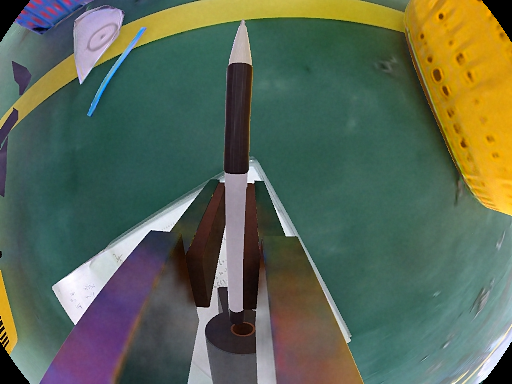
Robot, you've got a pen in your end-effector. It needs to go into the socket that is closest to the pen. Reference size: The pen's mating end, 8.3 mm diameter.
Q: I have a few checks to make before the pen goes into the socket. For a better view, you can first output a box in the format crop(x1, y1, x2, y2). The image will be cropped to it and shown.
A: crop(200, 260, 300, 360)
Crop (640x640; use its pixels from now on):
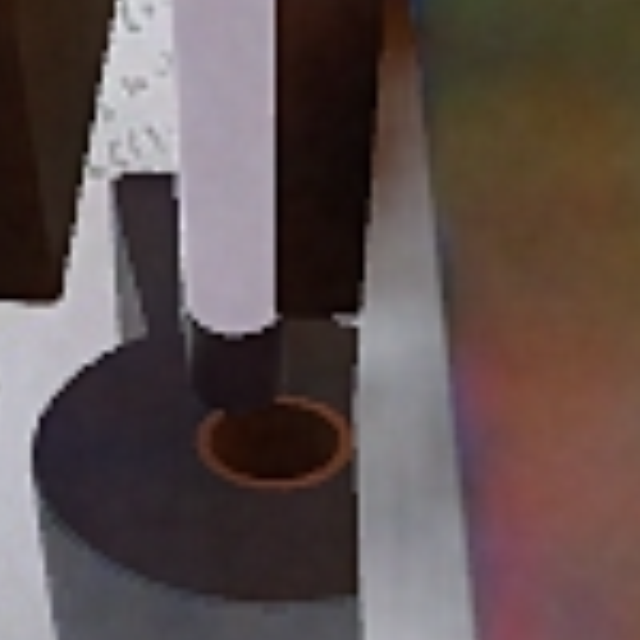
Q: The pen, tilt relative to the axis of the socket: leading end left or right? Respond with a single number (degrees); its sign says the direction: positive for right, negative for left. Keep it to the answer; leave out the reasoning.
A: 0
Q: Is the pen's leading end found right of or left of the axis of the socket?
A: left
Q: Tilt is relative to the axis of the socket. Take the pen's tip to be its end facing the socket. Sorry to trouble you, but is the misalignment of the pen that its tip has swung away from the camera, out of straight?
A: Yes
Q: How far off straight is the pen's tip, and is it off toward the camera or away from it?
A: 16°, away from the camera
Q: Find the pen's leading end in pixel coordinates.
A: [237, 384]
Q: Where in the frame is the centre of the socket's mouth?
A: [274, 440]
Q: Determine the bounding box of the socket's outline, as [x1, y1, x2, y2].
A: [208, 402, 340, 480]
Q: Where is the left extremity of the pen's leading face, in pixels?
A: [188, 383]
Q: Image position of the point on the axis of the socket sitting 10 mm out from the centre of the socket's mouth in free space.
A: [273, 353]
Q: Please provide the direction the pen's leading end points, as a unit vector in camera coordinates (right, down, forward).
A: [-0.04, 0.96, 0.29]
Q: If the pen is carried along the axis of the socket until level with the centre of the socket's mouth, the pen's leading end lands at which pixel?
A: [238, 443]
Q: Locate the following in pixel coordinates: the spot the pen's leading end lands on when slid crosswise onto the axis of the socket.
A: [274, 381]
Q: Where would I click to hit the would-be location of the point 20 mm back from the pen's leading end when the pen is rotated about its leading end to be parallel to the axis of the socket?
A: [233, 189]
